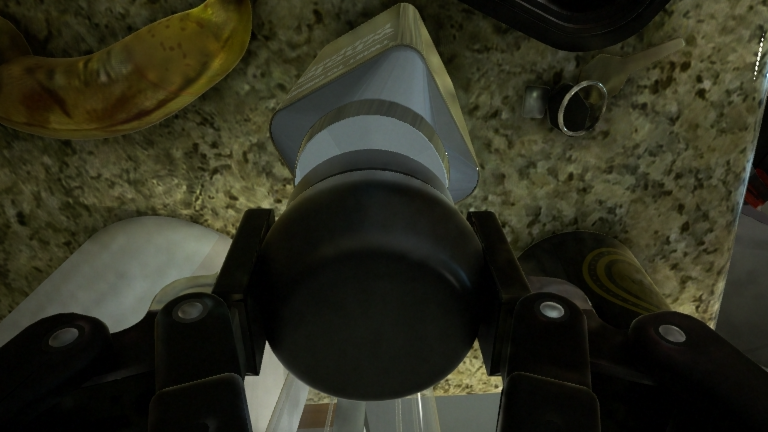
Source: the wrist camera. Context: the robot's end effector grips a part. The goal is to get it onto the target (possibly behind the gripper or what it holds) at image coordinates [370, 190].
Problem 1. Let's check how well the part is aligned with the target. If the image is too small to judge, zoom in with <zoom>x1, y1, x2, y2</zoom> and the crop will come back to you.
<zoom>190, 0, 510, 320</zoom>
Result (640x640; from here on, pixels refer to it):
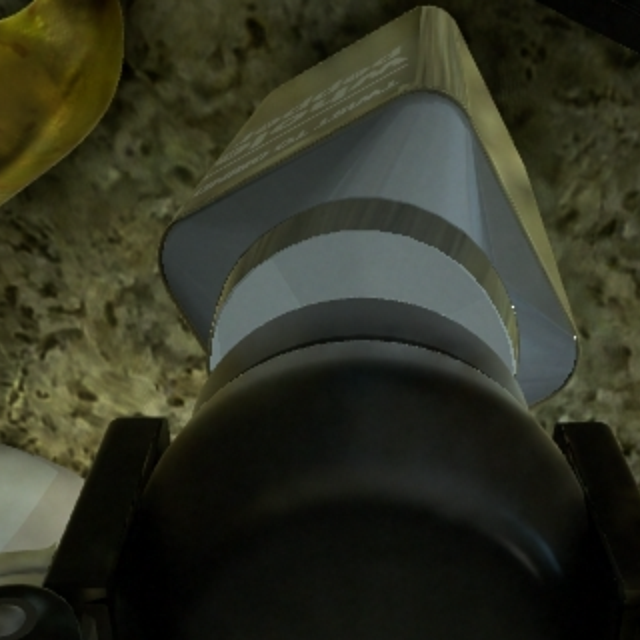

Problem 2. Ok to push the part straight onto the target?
No. Swing the part's back end 4 deg left, pivoting on its leading end. Shift the part 1 mm left and 10 mm closer to the camera. Then guide it straight on.

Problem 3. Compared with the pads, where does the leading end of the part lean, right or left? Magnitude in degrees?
0 deg

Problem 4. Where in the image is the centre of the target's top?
(361, 380)

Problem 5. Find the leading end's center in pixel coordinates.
(361, 456)

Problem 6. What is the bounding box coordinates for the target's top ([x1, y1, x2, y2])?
[206, 230, 517, 511]

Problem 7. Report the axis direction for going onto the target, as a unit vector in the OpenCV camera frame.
[0.04, -0.47, 0.88]

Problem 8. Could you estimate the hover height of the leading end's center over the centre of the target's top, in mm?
2 mm

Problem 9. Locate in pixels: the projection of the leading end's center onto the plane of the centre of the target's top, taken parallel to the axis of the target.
(362, 447)
